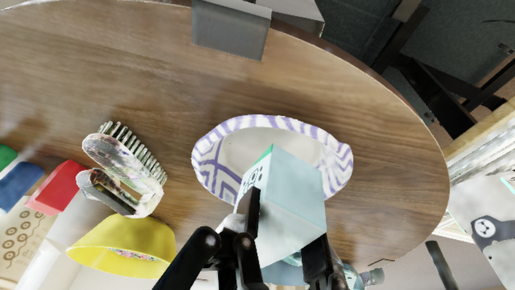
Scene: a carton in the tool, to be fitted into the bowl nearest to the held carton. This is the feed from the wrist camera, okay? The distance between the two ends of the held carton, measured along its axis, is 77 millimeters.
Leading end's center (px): (280, 172)
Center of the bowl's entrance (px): (270, 177)
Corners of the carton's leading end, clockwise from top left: (272, 142), (322, 169), (287, 196), (243, 174)
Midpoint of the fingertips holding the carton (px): (281, 208)
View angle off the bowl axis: 54.1°
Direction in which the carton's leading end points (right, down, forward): [0.16, -0.67, 0.73]
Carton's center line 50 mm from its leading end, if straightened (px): (281, 227)
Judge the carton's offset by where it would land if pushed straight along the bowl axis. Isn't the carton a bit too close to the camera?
Yes
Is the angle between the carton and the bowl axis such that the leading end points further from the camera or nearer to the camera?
Further
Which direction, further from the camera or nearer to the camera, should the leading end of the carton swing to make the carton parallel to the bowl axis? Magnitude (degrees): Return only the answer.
Nearer, 3.4°
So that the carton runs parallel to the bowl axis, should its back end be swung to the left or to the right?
Right
